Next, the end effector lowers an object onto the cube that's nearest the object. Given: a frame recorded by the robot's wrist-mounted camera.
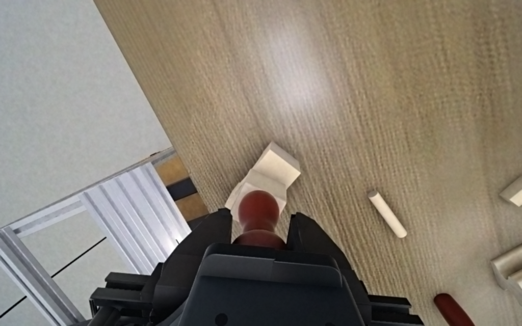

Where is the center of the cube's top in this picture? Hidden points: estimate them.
(256, 210)

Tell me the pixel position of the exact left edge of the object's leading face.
(239, 203)

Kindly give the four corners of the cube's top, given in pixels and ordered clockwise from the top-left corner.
(244, 181), (288, 202), (268, 237), (226, 217)

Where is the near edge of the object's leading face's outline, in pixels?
(262, 189)

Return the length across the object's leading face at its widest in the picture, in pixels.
38

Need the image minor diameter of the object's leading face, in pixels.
34

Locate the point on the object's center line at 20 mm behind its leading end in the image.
(258, 225)

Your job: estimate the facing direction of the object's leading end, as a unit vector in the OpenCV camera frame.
[-0.01, -0.31, 0.95]

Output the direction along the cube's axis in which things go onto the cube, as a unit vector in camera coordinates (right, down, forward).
[0.10, -0.30, 0.95]

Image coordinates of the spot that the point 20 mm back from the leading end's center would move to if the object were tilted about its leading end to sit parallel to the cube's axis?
(254, 224)

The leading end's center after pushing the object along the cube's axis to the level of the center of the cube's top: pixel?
(259, 204)

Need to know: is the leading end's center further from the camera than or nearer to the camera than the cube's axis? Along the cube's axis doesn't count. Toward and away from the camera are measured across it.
Nearer

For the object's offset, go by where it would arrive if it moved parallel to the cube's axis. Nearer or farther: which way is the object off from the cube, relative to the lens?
Nearer

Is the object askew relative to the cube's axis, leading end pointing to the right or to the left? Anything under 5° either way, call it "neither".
Left

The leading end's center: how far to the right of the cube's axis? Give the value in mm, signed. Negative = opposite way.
0.6
